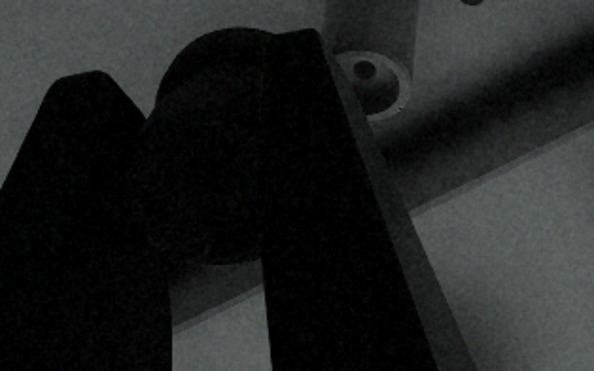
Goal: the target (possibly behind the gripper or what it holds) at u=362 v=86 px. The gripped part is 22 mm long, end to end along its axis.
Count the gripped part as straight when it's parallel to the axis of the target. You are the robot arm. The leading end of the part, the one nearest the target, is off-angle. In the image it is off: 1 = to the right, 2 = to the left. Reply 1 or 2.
1
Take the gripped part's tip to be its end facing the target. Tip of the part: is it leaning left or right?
Right.
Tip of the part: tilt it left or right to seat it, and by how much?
Left by 5.5°
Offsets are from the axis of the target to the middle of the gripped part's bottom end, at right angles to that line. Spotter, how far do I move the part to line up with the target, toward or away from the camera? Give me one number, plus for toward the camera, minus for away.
+2.1 mm
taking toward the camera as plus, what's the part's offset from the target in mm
-2.1 mm
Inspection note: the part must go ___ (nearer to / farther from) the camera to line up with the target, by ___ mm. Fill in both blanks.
Nearer to, 2.1 mm
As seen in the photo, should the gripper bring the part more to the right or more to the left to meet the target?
It should bring it more to the right.
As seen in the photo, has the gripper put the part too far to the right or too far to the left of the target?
It has put it too far to the left.
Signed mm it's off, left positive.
9.1 mm
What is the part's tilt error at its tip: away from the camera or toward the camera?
The tip is off by 13.9° away from the camera.
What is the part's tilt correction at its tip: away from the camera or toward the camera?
The tip needs 13.9° toward the camera.
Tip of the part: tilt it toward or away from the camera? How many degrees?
Toward, 13.9°
